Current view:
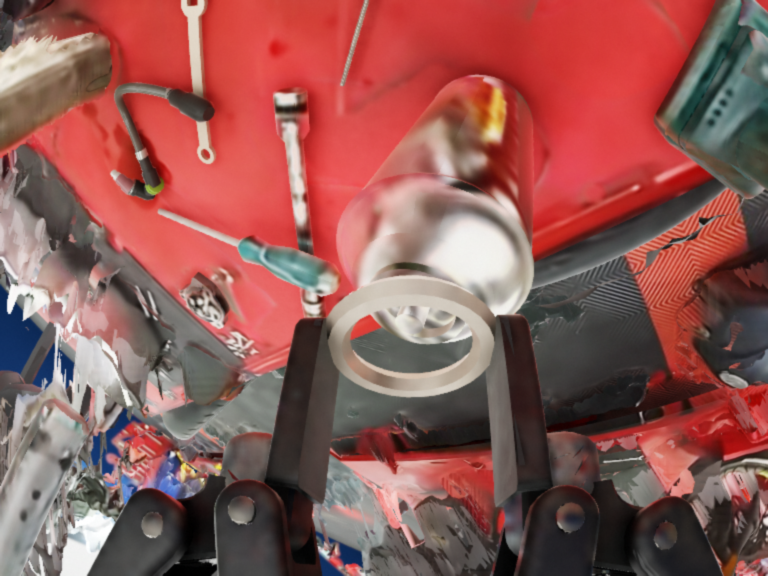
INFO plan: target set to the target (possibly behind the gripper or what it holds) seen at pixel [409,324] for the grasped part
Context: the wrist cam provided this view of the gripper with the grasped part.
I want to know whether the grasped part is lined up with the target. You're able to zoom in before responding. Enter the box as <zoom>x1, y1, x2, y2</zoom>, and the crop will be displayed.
<zoom>300, 180, 580, 460</zoom>
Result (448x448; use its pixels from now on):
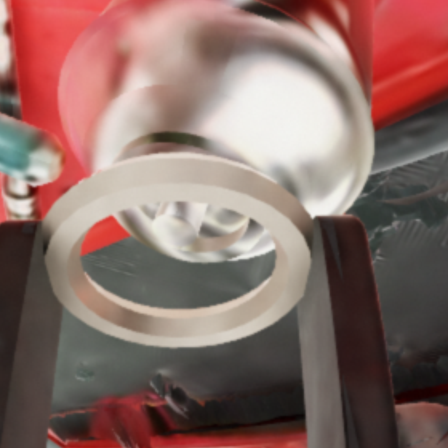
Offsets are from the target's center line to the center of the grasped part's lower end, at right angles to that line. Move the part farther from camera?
Yes
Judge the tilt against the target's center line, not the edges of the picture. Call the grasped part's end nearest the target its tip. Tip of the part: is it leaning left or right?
Left.
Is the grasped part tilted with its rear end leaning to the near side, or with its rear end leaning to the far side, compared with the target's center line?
Near side
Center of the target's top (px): (174, 230)
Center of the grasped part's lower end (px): (178, 249)
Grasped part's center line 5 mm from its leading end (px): (178, 276)
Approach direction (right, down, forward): [0.32, -0.66, 0.68]
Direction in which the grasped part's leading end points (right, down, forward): [0.06, -0.68, 0.73]
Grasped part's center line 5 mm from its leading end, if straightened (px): (169, 275)
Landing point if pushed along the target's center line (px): (197, 196)
